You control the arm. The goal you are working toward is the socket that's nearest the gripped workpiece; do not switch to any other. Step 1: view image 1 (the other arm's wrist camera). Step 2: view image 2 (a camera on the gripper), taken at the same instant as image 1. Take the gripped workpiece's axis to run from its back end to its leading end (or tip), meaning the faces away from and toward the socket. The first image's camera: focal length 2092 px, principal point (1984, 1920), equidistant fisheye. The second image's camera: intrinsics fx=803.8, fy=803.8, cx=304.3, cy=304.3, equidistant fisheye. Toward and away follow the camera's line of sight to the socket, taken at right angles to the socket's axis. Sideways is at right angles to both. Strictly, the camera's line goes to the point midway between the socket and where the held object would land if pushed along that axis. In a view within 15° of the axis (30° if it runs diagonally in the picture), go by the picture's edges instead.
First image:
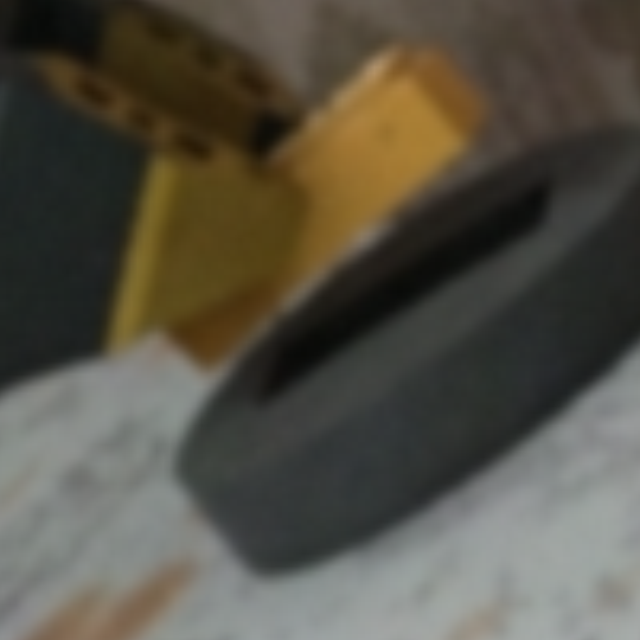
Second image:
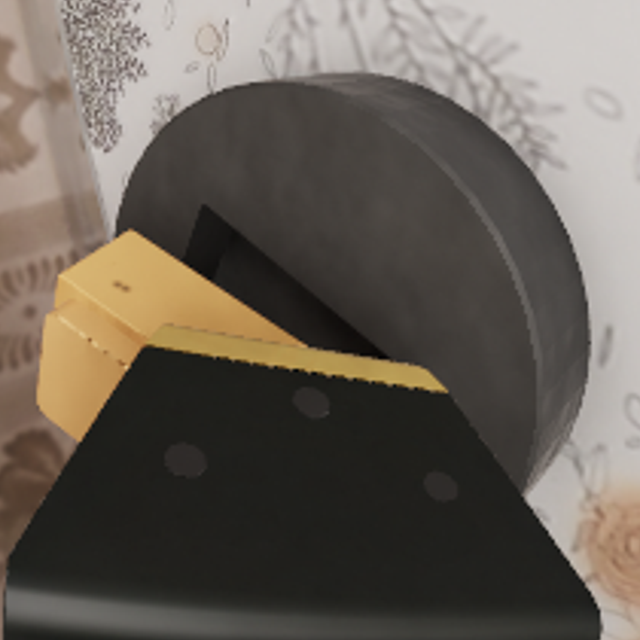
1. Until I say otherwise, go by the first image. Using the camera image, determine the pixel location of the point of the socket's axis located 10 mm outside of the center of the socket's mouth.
(381, 251)
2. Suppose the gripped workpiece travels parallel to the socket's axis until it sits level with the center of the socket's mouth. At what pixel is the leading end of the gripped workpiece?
(387, 304)
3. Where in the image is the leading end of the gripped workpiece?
(346, 238)
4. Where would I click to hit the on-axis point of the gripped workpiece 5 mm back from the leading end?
(331, 222)
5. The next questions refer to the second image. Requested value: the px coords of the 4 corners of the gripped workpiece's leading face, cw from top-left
(129, 227), (429, 425), (361, 525), (105, 345)
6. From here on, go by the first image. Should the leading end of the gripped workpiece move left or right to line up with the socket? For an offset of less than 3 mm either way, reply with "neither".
right
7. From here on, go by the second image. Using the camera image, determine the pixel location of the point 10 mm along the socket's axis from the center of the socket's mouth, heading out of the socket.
(255, 372)
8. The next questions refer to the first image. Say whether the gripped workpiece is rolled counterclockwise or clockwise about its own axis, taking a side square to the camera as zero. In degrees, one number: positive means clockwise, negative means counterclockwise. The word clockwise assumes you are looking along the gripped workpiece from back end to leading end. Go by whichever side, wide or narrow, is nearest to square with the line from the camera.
+16
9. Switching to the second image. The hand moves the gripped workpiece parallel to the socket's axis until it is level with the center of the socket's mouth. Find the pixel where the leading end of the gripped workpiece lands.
(305, 349)
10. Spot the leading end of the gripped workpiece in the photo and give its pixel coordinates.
(247, 382)
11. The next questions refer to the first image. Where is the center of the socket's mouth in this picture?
(403, 288)
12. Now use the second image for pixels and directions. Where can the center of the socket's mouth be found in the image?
(286, 355)
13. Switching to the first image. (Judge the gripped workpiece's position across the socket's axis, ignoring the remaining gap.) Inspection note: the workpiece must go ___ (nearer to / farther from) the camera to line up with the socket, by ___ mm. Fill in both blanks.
Farther from, 3.4 mm
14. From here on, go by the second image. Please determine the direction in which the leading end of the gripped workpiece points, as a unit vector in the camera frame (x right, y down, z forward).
[0.49, -0.46, 0.74]
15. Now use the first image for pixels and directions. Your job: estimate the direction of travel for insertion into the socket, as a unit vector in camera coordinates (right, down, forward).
[0.02, 0.27, 0.96]
